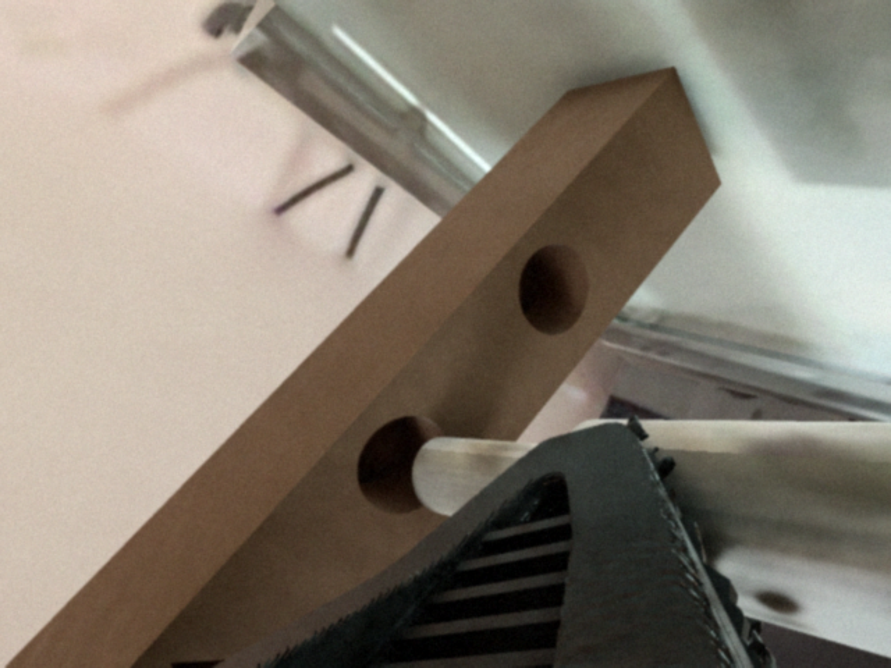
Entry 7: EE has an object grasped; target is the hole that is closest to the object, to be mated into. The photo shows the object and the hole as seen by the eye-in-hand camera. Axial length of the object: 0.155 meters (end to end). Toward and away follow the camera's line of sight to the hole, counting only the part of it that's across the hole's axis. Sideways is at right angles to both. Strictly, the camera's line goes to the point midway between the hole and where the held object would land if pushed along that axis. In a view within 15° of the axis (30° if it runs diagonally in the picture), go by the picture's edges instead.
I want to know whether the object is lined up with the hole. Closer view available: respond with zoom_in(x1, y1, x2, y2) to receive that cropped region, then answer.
zoom_in(340, 360, 560, 580)
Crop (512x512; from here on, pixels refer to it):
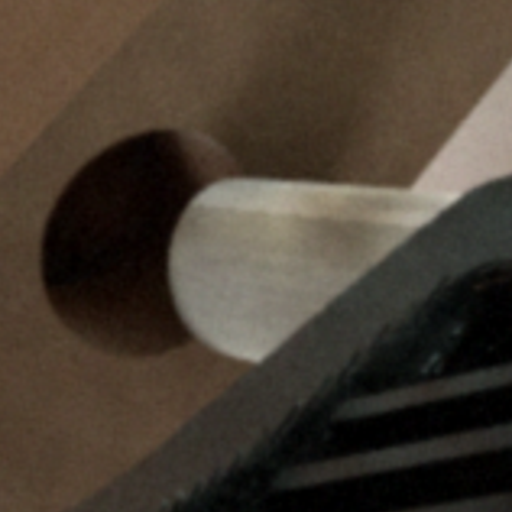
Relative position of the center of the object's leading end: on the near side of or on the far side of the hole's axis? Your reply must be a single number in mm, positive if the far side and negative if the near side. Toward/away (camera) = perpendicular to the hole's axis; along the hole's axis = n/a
6.8
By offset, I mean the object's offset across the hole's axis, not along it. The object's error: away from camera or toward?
Away from the camera.
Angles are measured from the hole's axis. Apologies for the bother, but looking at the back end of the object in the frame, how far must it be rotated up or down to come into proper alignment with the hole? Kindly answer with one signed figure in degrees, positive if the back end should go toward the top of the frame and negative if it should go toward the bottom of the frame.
-14°
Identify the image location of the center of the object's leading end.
[239, 267]
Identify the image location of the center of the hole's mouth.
[151, 245]
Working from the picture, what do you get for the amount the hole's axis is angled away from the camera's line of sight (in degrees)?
36
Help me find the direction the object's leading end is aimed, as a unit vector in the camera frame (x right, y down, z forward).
[-0.59, 0.10, 0.80]
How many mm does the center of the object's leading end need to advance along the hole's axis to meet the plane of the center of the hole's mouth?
4.3 mm
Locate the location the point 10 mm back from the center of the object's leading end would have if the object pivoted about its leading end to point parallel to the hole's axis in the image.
[301, 305]
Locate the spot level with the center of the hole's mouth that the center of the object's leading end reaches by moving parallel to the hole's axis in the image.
[214, 251]
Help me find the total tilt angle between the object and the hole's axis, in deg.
15
